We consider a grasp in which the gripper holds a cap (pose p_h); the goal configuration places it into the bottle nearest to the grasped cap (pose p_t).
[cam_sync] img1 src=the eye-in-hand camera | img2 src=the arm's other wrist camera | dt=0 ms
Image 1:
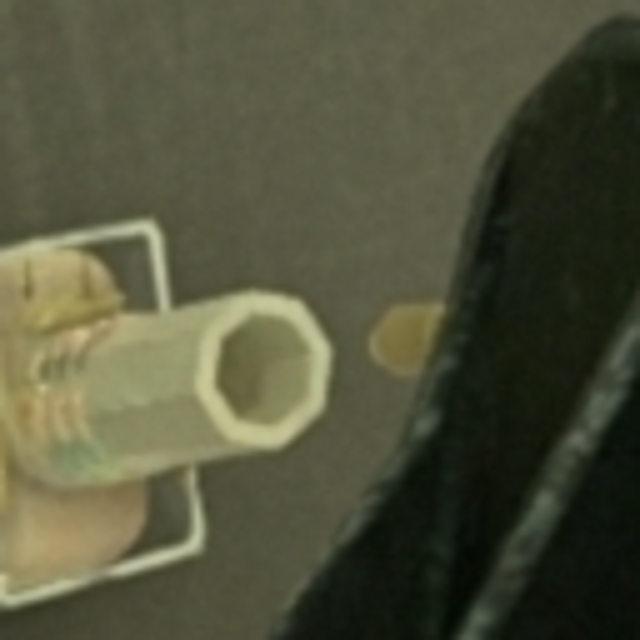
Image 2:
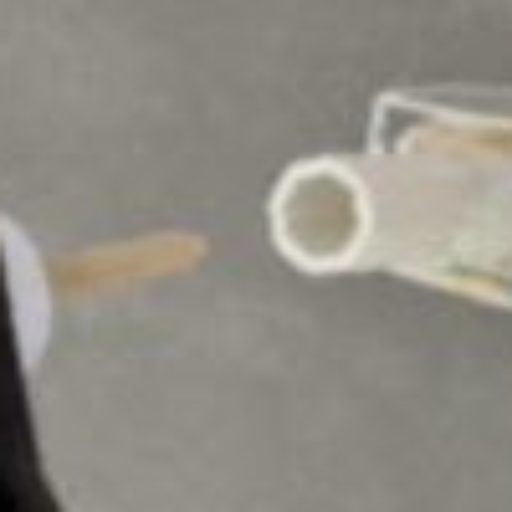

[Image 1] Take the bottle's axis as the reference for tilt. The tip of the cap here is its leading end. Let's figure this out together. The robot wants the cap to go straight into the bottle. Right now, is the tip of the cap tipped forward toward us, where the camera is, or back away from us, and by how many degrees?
Back away from us, 6.4 degrees.
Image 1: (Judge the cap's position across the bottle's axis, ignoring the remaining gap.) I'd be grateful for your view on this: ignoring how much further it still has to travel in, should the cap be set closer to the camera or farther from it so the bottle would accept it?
farther
